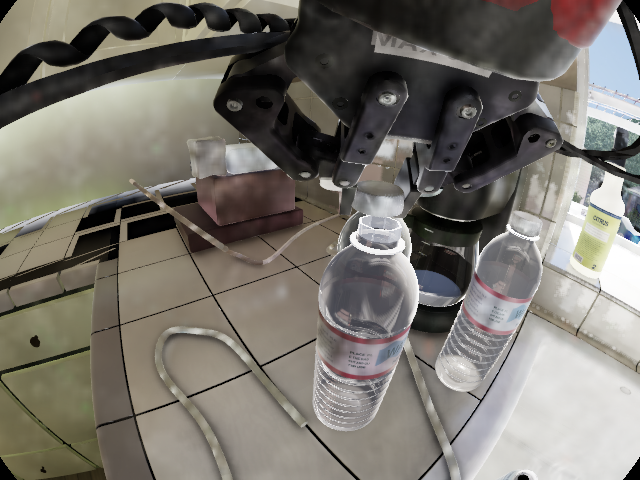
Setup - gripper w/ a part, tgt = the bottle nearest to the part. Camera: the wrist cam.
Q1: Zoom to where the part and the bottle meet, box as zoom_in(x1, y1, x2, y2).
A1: zoom_in(320, 160, 420, 260)
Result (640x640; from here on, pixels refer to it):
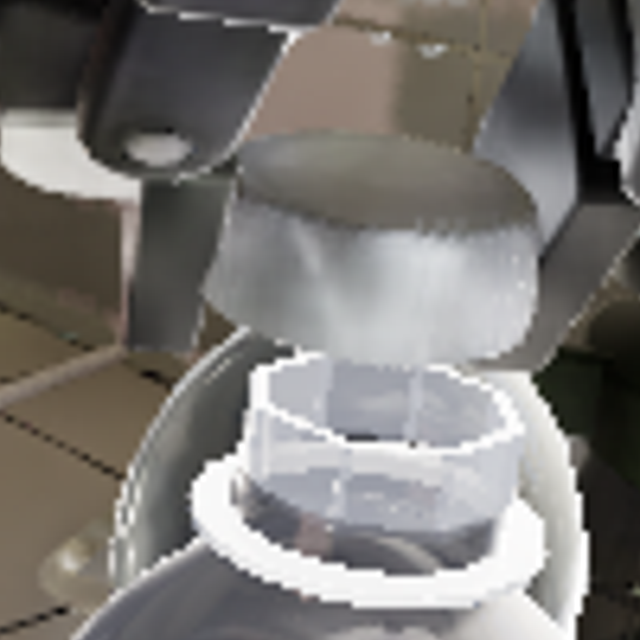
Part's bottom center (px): (364, 297)
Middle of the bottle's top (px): (386, 398)
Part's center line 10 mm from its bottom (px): (378, 191)
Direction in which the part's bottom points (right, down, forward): [-0.03, 0.86, 0.50]
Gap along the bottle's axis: 6.2 mm
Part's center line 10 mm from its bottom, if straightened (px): (377, 189)
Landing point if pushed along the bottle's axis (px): (356, 361)
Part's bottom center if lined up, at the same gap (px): (396, 330)
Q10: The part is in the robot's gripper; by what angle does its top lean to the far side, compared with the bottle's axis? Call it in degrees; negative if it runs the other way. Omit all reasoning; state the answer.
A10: -4.4
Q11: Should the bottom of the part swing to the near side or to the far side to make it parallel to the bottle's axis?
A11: Near side
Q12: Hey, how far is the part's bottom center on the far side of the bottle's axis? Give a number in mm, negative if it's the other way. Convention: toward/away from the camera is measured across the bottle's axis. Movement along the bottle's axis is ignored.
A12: 8.2
